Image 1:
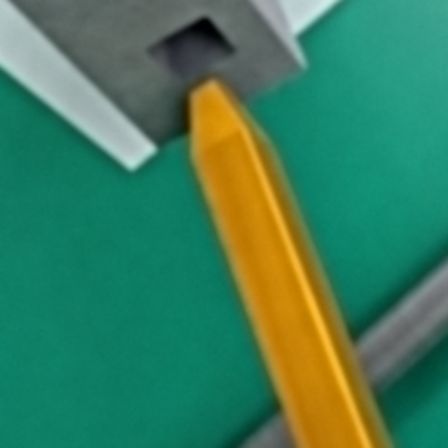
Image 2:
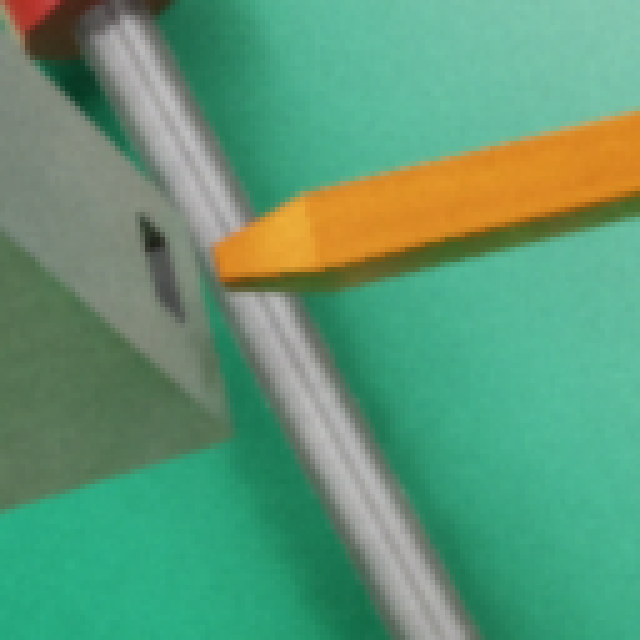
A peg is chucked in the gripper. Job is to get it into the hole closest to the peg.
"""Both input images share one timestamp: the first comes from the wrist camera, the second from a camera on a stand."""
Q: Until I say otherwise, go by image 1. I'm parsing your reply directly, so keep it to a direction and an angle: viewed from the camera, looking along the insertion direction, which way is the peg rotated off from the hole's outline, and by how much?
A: counterclockwise 5°
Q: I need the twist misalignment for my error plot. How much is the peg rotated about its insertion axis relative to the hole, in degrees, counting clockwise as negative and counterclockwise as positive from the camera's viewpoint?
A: 5°
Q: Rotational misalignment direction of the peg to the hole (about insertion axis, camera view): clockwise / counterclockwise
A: counterclockwise
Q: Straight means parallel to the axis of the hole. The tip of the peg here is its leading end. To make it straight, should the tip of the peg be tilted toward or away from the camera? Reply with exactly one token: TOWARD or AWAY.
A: AWAY
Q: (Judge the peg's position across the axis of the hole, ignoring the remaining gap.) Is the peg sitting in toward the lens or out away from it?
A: out
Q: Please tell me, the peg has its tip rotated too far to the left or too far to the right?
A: Too far to the left.
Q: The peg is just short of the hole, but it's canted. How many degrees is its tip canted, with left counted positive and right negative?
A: +2°
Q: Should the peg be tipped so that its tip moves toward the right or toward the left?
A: Its tip should move toward the right.
